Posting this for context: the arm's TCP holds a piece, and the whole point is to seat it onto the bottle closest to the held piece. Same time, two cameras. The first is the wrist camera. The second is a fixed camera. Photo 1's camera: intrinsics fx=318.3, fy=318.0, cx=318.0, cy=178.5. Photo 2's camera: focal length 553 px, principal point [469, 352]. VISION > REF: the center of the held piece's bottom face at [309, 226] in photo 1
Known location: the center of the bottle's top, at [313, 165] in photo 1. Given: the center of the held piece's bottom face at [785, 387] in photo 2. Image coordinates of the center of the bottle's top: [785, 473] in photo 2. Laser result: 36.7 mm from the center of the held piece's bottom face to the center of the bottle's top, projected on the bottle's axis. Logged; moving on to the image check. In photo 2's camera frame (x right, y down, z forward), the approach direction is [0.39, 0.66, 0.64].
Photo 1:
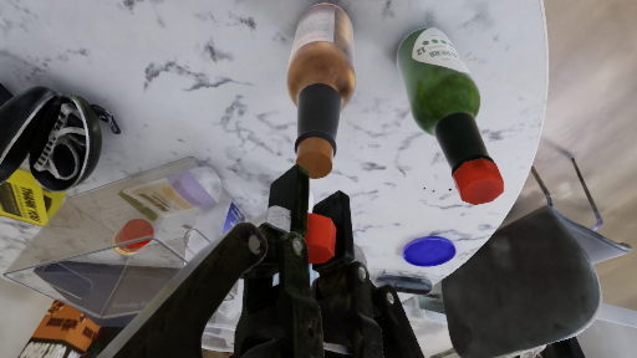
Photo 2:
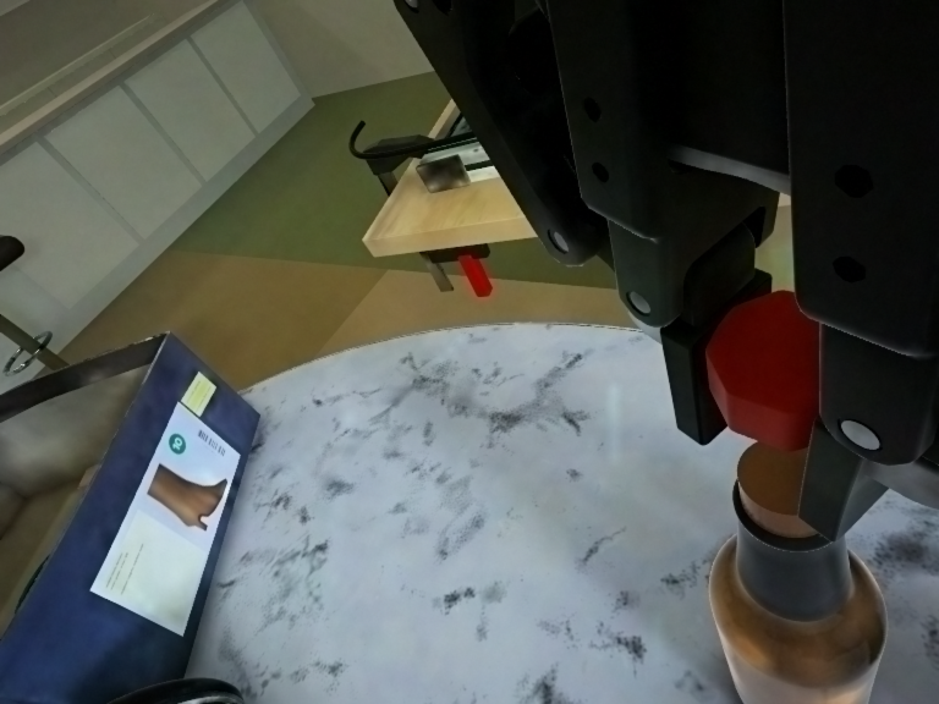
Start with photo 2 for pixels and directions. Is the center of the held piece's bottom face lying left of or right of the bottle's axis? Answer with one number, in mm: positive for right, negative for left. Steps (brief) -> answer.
Leading end at [785, 387], bottle at [785, 473]
Gap along the axis ≈ 36.7 mm
Pushed straight on, it lands at [789, 490]
Its miss has a component of 2.6 px right
Scale that way ≈ 5.16 px/mm
Offset = 2.6 / 5.16 = 0.5 mm
So: 0.5
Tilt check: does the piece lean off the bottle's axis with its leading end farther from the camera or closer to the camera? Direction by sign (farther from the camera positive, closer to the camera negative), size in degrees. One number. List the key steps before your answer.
Leading end at [785, 387]
10 mm back along its center line: [785, 357]
If it were straight, that would be at [783, 350]
The difference has a component of 6.2 px closer to the camera
At about 4.51 px/mm, that's 6.2 / 4.51 = 1.4 mm
Its tail end leans asin(1.4 / 10) = 8° that way, so its leading end points farther from the camera
So: 8
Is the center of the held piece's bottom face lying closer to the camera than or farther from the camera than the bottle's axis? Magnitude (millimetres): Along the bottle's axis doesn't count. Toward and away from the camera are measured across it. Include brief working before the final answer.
Photo 2: leading end at [785, 387], bottle at [785, 473]
Photo 1: leading end at [309, 226], bottle at [313, 165]
Let g be the gap along the axis, d the offset away from photo 2's camera, and s the offset to the right in photo 2
s ≈ 0.5 mm
In photo 2 it looks 15.0 mm out along the axis: 0.51 g + 0.86 d = 15.0
In photo 1 it looks 28.2 mm out along the axis: 0.68 g - 0.73 d + 0.02 s = 28.2
Solving: g = 36.8 mm, d = -4.4 mm
So: Closer, 4.4 mm
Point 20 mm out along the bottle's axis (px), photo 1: [311, 193]
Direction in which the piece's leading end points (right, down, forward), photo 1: [0.04, -0.80, 0.60]
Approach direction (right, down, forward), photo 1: [0.05, -0.71, 0.70]
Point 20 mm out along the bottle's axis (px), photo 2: [783, 422]
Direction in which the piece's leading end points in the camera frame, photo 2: [0.41, 0.55, 0.72]
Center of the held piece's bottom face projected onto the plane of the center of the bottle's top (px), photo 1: [314, 171]
